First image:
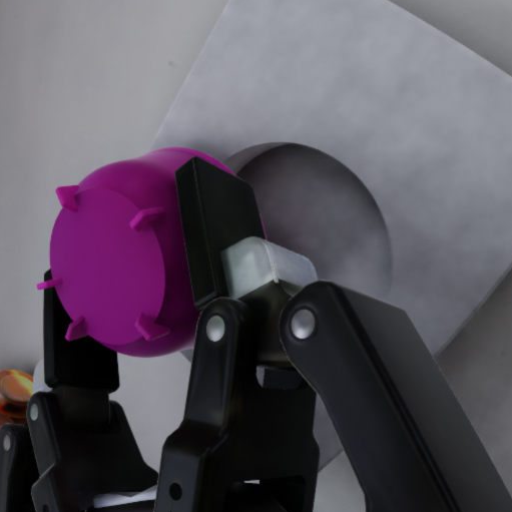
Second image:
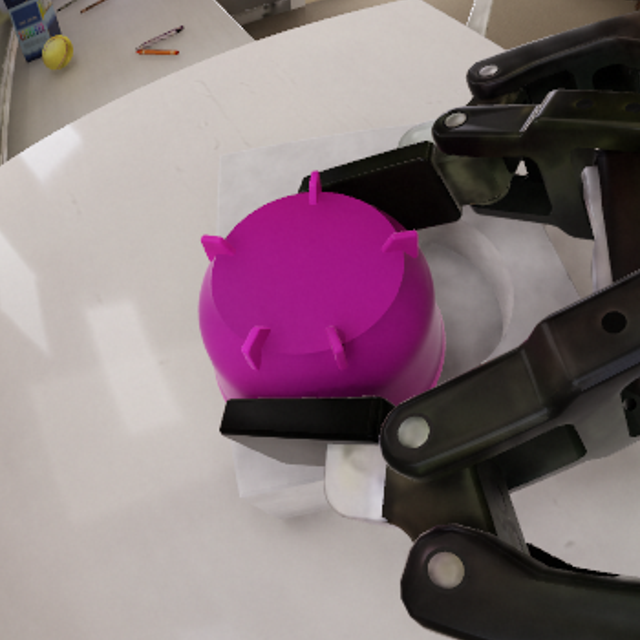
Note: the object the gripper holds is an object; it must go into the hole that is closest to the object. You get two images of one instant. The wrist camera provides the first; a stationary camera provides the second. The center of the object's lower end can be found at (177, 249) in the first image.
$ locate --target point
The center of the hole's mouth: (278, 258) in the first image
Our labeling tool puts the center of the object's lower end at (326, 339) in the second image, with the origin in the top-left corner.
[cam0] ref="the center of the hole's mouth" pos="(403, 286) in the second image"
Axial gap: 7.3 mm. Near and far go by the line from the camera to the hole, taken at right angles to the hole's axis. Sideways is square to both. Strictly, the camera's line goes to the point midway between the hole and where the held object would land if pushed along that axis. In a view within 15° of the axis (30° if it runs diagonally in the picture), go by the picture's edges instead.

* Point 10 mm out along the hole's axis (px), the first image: (262, 265)
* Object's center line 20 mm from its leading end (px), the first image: (132, 260)
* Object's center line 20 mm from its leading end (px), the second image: (313, 295)
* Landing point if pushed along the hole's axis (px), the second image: (330, 353)
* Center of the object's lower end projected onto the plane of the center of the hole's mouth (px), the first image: (191, 245)
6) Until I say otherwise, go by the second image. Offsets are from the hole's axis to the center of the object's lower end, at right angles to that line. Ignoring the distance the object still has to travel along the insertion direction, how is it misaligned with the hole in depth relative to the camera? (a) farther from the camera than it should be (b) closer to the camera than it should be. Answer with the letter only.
b
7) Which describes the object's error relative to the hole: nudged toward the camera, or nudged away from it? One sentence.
It's nudged toward the camera.
